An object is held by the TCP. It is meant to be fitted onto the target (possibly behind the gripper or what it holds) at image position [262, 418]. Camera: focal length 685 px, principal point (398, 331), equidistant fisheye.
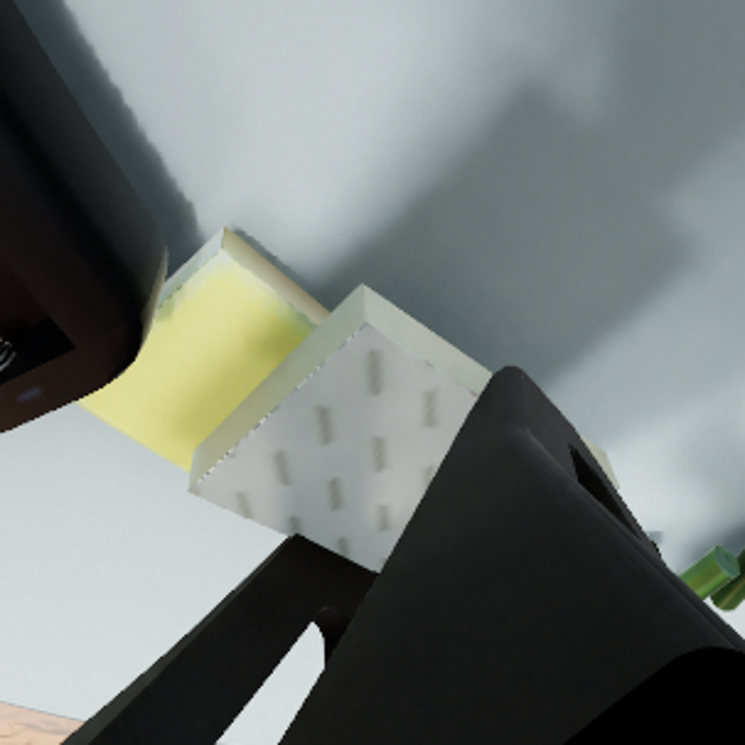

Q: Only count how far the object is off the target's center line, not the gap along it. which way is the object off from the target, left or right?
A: right
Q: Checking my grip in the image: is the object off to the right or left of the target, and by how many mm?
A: Right, 21 mm
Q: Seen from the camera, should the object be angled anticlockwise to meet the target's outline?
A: No
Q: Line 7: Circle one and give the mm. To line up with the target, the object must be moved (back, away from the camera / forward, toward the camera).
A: Back, away from the camera, 2 mm
